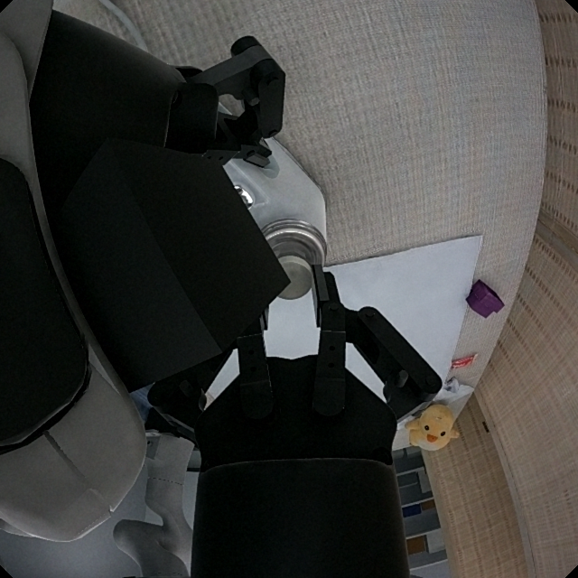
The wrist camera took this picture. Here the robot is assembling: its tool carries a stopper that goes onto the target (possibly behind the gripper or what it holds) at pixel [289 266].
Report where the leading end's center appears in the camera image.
(289, 275)

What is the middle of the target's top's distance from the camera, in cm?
19.0 cm

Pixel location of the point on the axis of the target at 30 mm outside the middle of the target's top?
(291, 294)

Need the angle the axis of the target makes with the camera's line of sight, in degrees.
36

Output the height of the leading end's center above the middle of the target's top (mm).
5

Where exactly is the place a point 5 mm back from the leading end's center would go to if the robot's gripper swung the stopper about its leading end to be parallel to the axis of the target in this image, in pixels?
(290, 279)

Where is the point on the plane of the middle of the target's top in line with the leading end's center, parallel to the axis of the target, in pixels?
(289, 270)

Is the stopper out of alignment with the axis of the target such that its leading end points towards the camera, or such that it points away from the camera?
away

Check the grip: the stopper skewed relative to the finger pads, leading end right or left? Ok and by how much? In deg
Unclear from this view: probably between 19° left and 10° right. A closer look or another angle would help.

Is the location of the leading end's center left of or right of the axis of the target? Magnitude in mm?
0 mm

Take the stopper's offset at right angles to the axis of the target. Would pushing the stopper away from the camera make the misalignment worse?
Yes

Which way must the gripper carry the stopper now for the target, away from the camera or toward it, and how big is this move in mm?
Toward the camera, 4 mm.
